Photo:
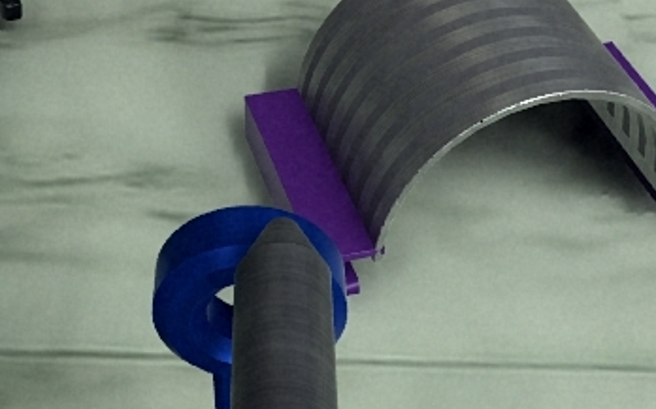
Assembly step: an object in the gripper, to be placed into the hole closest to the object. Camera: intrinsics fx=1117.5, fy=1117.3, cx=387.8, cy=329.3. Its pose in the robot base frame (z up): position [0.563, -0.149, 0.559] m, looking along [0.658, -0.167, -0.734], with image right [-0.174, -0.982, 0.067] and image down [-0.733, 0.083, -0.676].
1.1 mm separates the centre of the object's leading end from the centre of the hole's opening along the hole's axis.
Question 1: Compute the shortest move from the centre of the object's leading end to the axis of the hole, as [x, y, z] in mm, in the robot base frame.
[0.4, 4.5, -19.8]
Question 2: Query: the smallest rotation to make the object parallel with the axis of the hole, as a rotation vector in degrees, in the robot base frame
[0, 0, 0]
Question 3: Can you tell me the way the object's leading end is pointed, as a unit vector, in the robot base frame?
[0.99, -0.10, -0.01]
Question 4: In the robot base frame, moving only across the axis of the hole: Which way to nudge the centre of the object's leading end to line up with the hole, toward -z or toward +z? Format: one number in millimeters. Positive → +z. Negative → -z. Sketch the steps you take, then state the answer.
Move to the right ≈ -4.4 mm, along [-0.10, -1.00, -0.01]
Move further from the camera ≈ 19.9 mm, along [0.00, 0.01, -1.00]
z: -4.4 × -0.01 + 19.9 × -1.0 = -19.9 mm
Answer: -19.9
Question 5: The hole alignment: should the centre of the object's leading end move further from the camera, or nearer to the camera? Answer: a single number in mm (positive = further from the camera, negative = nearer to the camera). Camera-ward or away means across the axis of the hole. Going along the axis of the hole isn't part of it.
19.9
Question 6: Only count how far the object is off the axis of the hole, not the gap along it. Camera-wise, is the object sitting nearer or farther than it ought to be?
nearer
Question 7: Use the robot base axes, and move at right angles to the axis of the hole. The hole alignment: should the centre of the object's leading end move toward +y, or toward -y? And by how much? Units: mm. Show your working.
Move to the right ≈ -4.4 mm, along [-0.10, -1.00, -0.01]
Move further from the camera ≈ 19.9 mm, along [0.00, 0.01, -1.00]
y: -4.4 × -1.0 + 19.9 × 0.01 = 4.6 mm
Answer: +y, 4.6 mm
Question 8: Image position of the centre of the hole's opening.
(250, 325)
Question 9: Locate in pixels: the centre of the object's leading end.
(282, 227)
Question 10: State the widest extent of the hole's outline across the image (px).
115 px
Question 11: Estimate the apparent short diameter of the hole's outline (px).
77 px
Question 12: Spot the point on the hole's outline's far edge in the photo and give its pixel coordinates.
(251, 363)
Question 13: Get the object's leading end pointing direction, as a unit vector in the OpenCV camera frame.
[-0.07, -0.73, 0.68]
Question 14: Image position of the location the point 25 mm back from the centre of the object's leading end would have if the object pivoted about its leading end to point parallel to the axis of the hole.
(285, 375)
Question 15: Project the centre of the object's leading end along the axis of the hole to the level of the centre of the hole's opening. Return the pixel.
(282, 222)
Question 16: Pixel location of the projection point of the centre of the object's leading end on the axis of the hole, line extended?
(250, 331)
